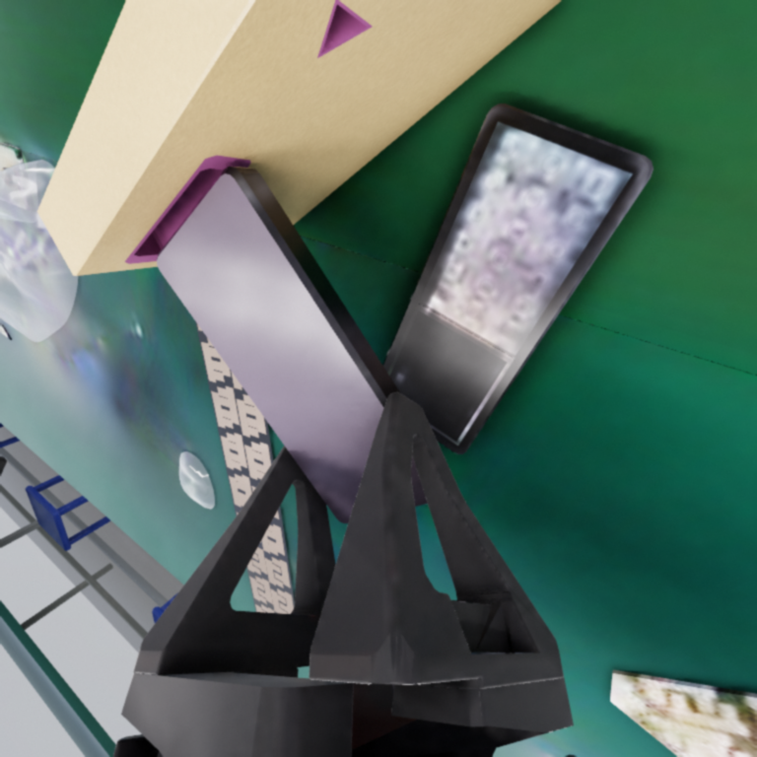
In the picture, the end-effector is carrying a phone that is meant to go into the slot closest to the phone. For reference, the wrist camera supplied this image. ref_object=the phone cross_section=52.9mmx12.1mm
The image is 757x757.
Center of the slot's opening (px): (182, 217)
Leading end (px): (197, 214)
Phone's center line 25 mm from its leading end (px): (241, 279)
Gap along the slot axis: 3.6 mm
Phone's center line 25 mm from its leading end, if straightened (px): (232, 283)
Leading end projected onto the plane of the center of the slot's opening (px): (192, 204)

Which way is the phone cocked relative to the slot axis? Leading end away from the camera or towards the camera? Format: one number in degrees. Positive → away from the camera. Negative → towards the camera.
0

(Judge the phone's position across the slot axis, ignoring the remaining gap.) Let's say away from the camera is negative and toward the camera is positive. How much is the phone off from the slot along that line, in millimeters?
+6.6 mm

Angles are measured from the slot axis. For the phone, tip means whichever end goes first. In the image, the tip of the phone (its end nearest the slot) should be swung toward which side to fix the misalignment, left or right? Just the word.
right

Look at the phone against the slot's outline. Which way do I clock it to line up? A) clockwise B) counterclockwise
B

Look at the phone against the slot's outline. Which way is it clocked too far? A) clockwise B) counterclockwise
A

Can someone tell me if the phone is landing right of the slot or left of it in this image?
It's landing right of it.
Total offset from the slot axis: 8.3 mm
